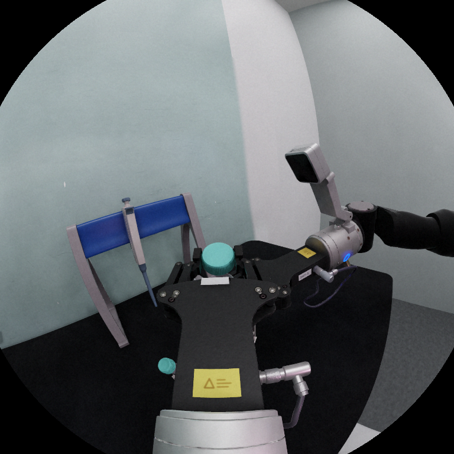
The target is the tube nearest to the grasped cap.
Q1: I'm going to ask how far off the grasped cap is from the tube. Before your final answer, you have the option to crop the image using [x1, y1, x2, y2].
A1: [160, 230, 260, 330]
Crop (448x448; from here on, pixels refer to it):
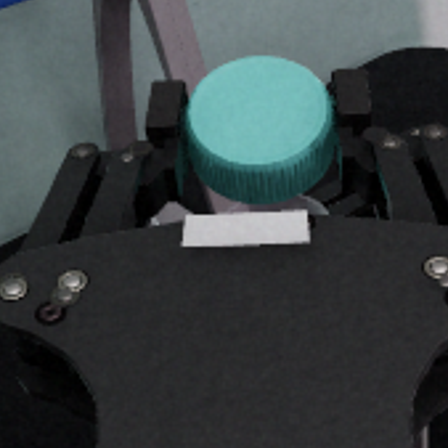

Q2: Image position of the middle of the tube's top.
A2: (272, 224)

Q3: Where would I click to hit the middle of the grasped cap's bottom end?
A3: (262, 143)

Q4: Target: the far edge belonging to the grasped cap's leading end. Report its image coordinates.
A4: (254, 88)

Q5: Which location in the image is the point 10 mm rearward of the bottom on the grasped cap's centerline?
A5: (259, 117)

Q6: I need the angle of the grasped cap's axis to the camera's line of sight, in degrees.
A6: 36.0 deg

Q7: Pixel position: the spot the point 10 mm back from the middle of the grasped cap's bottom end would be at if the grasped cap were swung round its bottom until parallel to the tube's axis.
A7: (256, 106)

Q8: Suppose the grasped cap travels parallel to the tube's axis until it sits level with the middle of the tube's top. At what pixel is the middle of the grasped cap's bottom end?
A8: (272, 212)

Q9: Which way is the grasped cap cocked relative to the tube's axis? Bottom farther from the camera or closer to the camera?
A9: farther

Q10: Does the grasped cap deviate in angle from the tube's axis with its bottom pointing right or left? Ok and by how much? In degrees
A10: left, 0.8 deg

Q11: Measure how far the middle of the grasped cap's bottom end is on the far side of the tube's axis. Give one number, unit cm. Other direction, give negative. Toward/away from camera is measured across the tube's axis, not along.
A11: 0.53

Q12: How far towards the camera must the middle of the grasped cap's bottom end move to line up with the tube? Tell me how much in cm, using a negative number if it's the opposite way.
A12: 0.53

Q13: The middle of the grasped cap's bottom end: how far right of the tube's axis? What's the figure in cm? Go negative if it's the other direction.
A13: 0.05
